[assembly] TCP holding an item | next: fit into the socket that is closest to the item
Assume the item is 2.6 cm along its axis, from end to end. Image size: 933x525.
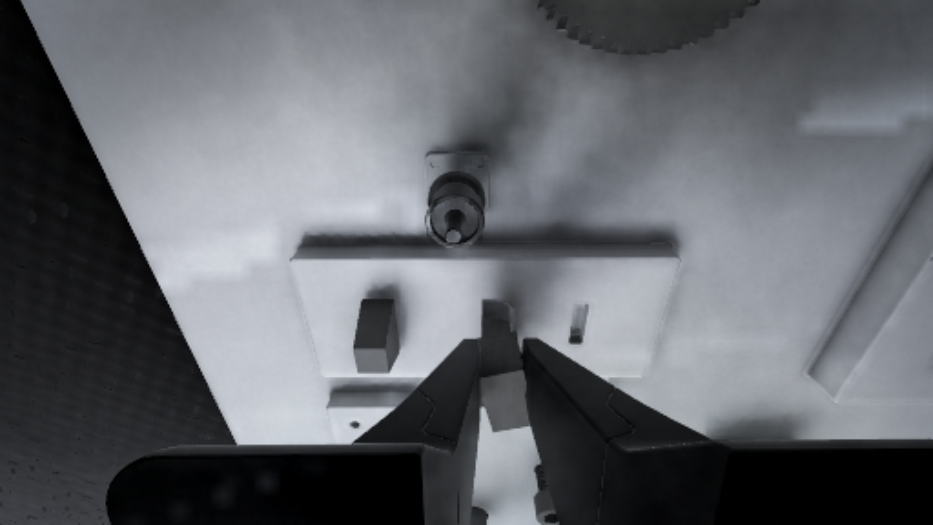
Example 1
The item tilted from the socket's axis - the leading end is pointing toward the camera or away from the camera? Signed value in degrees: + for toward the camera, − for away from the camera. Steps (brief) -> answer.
Leading end at [499, 339]
20 mm back along its center line: [505, 386]
If it were straight, that would be at [503, 387]
The difference has a component of 1.4 px toward the camera
At about 2.52 px/mm, that's 1.4 / 2.52 = 0.6 mm
Its tail end leans asin(0.6 / 20) = 2° that way, so its leading end points away from the camera
=> -2
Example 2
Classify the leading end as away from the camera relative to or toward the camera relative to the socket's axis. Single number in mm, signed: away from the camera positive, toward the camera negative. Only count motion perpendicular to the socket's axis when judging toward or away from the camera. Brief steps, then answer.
Leading end at [499, 339], socket at [497, 322]
Gap along the axis ≈ 3.9 mm
Pushed straight in, it lands at [498, 331]
Its miss has a component of 8.8 px away from the camera
Scale that way ≈ 2.37 px/mm
Offset = 8.8 / 2.37 = 3.7 mm
=> +3.7
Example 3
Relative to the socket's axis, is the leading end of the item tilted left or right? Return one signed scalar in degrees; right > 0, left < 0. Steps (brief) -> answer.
Leading end at [499, 339]
20 mm back along its center line: [505, 386]
If it were straight, that would be at [503, 387]
The difference has a component of 1.4 px right
At about 3.6 px/mm, that's 1.4 / 3.6 = 0.4 mm
Its tail end leans asin(0.4 / 20) = 1° that way, so its leading end points left
=> -1
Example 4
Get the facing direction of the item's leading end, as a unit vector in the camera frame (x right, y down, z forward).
[-0.01, -0.48, 0.88]
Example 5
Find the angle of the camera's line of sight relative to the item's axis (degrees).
40
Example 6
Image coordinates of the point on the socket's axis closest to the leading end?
[498, 330]
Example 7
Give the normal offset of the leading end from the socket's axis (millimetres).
3.7
